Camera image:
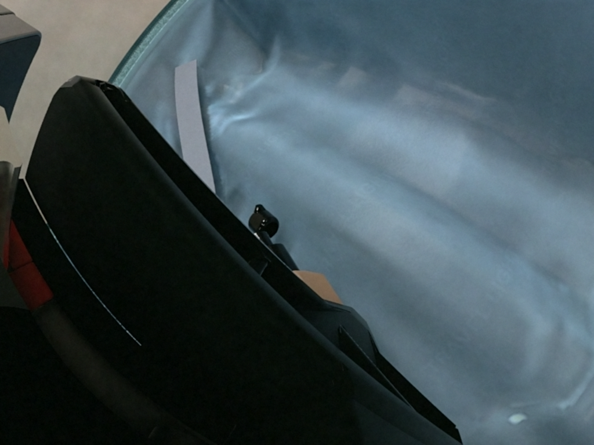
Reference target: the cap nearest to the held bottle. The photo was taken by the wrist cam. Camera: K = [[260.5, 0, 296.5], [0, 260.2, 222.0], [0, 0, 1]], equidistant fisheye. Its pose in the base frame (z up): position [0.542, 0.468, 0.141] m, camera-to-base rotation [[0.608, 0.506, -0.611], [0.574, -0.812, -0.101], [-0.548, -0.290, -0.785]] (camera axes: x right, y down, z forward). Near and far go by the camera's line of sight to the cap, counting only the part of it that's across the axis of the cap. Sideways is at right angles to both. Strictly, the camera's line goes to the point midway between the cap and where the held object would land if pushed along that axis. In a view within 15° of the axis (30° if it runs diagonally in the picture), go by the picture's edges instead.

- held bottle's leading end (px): [257, 238]
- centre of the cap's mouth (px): [270, 230]
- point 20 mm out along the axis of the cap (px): [293, 252]
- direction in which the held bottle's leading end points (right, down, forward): [-0.51, -0.75, 0.42]
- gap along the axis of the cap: 4.5 mm
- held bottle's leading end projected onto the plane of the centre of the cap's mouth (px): [252, 233]
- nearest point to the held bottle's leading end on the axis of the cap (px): [275, 235]
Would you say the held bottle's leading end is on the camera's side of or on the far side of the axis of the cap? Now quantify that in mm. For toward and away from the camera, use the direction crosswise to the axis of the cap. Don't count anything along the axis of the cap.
camera's side, 9.3 mm
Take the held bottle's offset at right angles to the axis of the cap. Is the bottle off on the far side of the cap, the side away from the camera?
No
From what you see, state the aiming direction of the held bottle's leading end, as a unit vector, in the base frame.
[-0.95, 0.27, 0.17]
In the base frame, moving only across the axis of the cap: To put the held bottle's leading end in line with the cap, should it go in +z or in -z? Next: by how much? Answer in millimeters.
-z, 11.0 mm
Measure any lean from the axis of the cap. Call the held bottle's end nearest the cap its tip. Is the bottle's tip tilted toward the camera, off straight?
Yes.
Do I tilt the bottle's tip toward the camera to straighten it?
No.
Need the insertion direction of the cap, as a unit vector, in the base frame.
[-1.00, 0.00, 0.06]
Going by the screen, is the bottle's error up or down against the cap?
The error is down on the screen.
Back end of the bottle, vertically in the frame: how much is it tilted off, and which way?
13°, down
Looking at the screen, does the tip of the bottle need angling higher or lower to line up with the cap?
Lower
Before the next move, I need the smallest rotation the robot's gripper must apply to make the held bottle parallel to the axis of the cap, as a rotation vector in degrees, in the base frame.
[1, -7, 16]
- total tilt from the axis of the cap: 17 degrees
